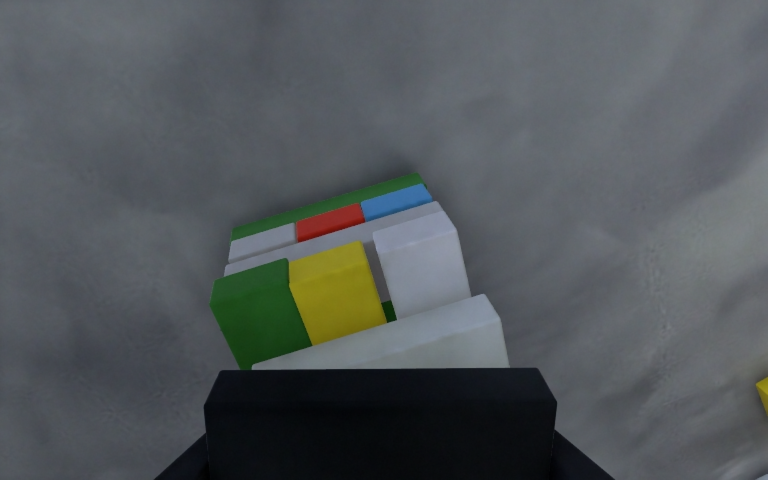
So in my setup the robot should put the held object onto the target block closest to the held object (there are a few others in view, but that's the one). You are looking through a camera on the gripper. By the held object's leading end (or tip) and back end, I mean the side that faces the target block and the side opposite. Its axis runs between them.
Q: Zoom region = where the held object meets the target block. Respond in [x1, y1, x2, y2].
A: [150, 10, 620, 480]
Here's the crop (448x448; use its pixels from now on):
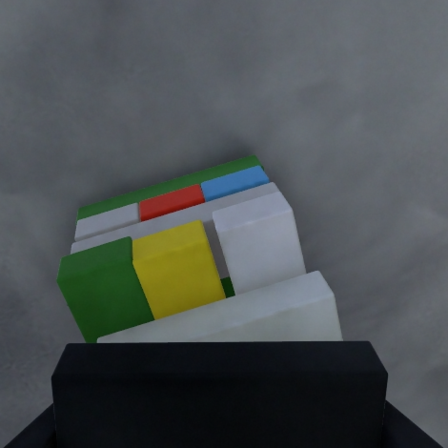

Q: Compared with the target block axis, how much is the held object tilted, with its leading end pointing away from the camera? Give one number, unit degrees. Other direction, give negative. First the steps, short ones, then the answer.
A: If it were straight, the held object would be seen about 43° from end-on
It's seen about 34° from end-on
Its back end leans 43 - 34 = 9° towards the camera, so its leading end points away from the camera
Answer: 9

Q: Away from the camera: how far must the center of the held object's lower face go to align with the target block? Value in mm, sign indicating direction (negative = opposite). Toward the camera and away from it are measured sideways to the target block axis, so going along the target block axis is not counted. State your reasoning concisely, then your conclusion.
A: Leading end at [219, 382], target block at [180, 280]
Gap along the axis ≈ 27.6 mm
Pushed straight on, it lands at [199, 294]
Its miss has a component of 17.8 px away from the camera
Scale that way ≈ 3.93 px/mm
Offset = 17.8 / 3.93 = 4.5 mm
Answer: -4.5

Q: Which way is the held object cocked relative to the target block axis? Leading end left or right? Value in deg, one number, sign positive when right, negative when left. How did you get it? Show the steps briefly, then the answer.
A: Leading end at [219, 382]
10 mm back along its center line: [221, 420]
If it were straight, that would be at [229, 426]
The difference has a component of 7.0 px left
At about 6.45 px/mm, that's 7.0 / 6.45 = 1.1 mm
Its back end leans asin(1.1 / 10) = 6° that way, so its leading end points right
Answer: 6

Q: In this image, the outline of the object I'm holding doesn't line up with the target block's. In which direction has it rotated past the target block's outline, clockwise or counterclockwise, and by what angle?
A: Clockwise, 16°.

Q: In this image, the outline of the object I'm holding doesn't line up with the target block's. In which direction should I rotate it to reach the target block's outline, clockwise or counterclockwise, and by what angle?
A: Counterclockwise, 16°.
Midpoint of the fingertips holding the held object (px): [218, 411]
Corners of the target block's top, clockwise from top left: [130, 261], [208, 237], [227, 298], [153, 321]
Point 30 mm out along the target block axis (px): [197, 376]
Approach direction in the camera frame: [-0.16, -0.42, 0.89]
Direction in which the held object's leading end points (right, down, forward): [-0.03, -0.30, 0.95]
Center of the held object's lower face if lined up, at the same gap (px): [196, 366]
